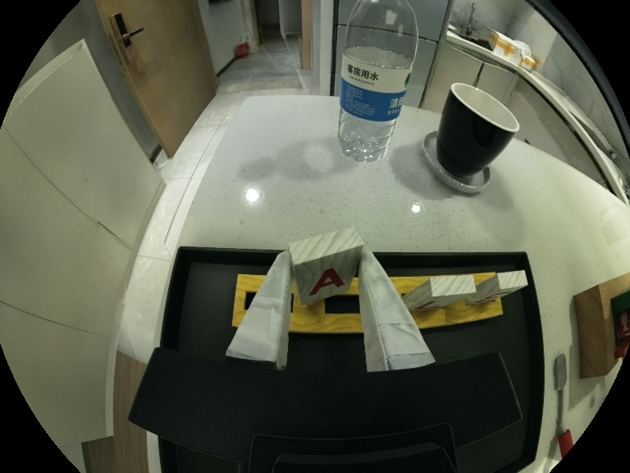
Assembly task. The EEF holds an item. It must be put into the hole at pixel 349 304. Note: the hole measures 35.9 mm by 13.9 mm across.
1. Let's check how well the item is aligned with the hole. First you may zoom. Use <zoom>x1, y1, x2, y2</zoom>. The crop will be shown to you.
<zoom>220, 190, 400, 370</zoom>
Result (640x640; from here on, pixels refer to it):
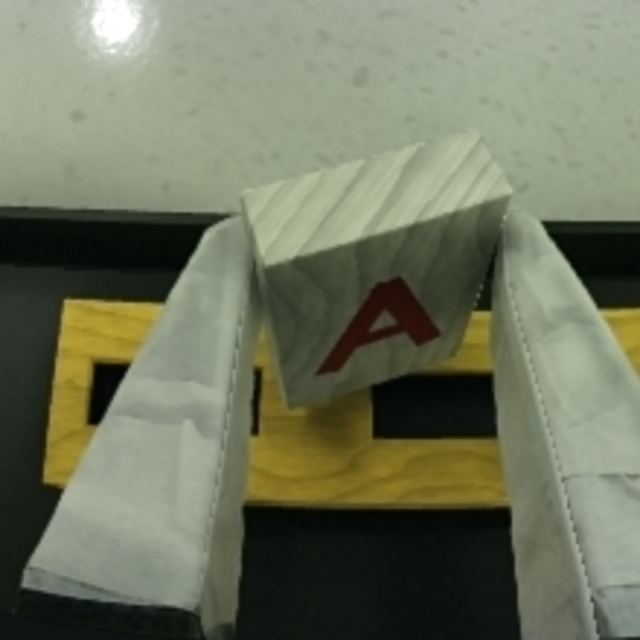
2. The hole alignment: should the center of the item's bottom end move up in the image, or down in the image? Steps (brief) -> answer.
Lower end at (364, 357), hole at (460, 405)
Gap along the axis ≈ 12.4 mm
Pushed straight in, it lands at (362, 371)
Its miss has a component of 35.1 px up in the image
Scale that way ≈ 4.82 px/mm
Offset = 35.1 / 4.82 = 7.3 mm
Final answer: Down
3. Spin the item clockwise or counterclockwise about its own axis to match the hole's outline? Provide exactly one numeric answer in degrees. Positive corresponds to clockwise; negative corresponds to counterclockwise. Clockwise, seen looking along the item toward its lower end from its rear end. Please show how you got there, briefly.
Across its lower end, its midline runs from (277, 383) to (448, 329)
Matched to the hole, that would run from (273, 354) to (454, 357)
So it's rolled about 20° counterclockwise
Final answer: 20
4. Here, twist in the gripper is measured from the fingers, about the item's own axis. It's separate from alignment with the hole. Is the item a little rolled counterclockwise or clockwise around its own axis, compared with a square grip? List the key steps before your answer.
Across its lower end, its midline runs from (277, 383) to (448, 329)
Square in the fingers, that would run from (274, 354) to (454, 358)
So it's rolled about 20° counterclockwise
Final answer: Counterclockwise
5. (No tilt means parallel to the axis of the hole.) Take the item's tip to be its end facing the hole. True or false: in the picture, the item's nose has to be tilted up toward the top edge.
True
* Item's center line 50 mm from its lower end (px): (375, 216)
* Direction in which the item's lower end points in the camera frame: [0.00, 0.58, 0.81]
